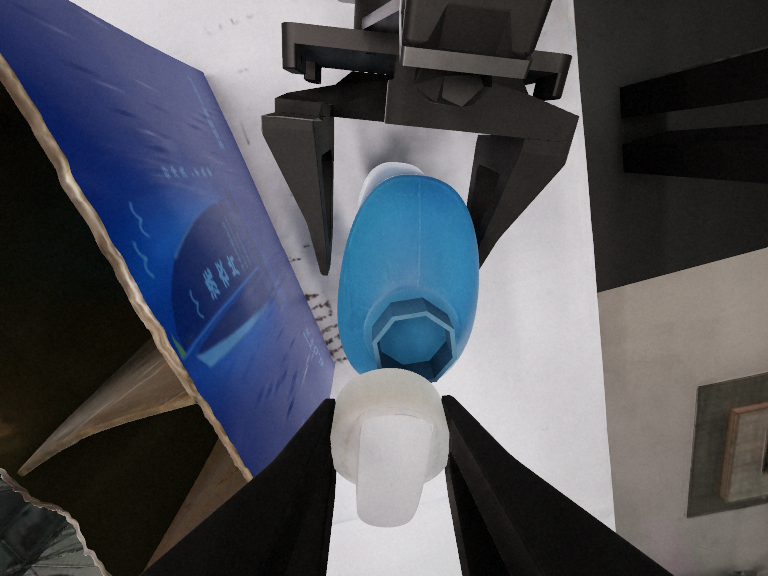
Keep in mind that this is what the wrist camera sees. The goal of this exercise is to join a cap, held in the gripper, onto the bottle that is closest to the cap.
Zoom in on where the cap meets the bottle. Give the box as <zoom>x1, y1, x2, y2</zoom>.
<zoom>300, 260, 610, 570</zoom>
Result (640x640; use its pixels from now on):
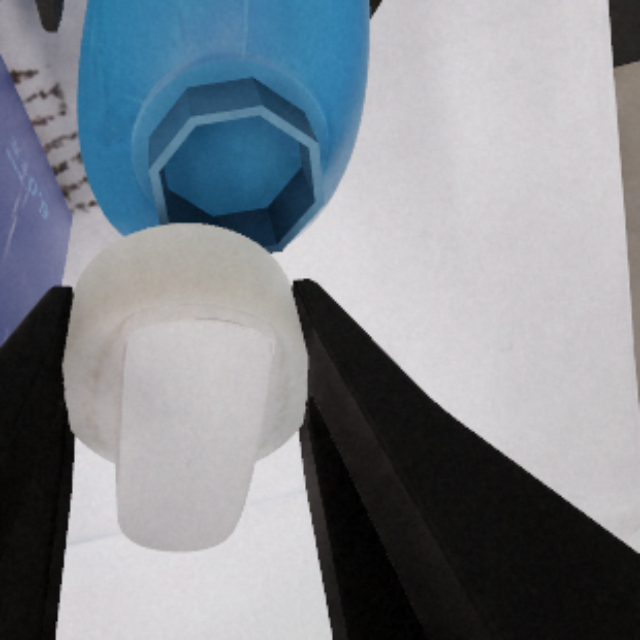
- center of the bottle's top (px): [238, 187]
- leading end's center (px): [182, 311]
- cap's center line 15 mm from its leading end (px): [186, 401]
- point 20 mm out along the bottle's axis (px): [256, 271]
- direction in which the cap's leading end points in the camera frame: [-0.02, -0.44, 0.90]
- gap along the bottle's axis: 9.0 mm
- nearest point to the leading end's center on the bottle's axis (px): [245, 221]
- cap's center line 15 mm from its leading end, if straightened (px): [187, 393]
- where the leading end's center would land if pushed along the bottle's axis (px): [180, 272]
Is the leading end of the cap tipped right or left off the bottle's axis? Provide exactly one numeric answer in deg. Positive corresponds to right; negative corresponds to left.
1
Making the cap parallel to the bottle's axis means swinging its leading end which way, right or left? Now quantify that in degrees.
1° left
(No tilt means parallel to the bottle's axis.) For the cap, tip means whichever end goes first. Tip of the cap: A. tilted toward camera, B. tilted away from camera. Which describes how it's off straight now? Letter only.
A
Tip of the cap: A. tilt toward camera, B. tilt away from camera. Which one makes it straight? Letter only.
B
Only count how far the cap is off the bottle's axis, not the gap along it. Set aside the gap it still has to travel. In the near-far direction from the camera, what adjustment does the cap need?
Move it nearer the camera.
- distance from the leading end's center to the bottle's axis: 17.0 mm
